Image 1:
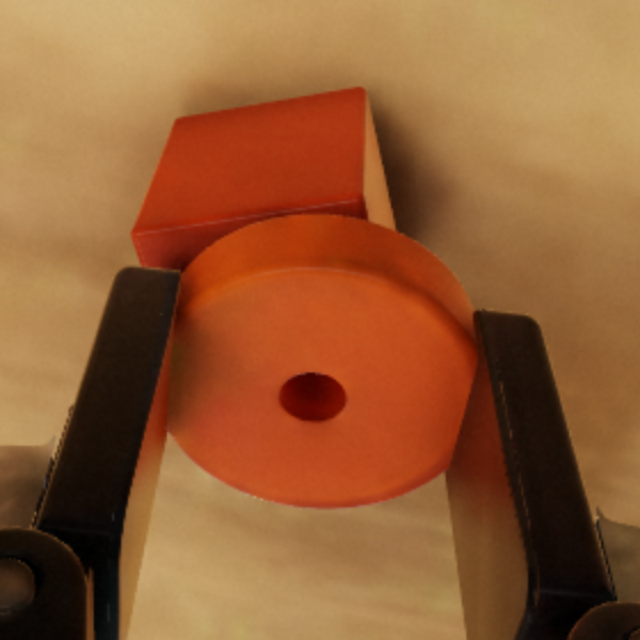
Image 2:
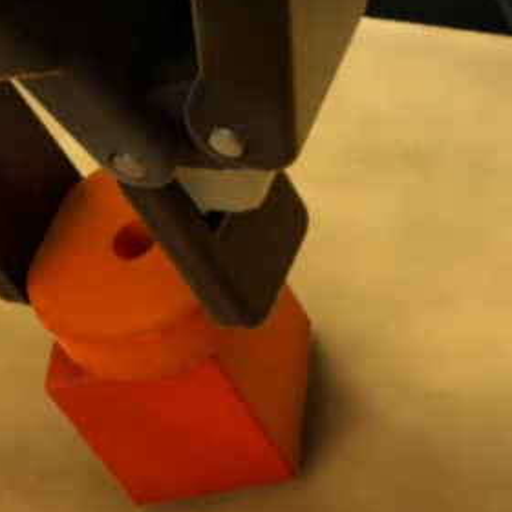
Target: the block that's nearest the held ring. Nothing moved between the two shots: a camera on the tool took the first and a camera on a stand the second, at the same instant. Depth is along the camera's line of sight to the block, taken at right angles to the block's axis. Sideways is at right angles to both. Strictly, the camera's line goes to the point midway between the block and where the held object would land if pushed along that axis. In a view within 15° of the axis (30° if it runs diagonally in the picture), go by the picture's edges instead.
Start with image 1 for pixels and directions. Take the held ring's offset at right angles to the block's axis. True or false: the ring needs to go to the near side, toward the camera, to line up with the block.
False
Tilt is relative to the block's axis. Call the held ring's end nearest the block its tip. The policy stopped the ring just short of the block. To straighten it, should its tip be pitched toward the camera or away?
Its tip should be pitched away from the camera.
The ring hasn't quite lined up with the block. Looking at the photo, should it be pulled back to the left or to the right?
It should be pulled back to the left.
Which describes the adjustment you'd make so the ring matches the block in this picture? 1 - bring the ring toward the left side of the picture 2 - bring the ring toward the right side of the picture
1
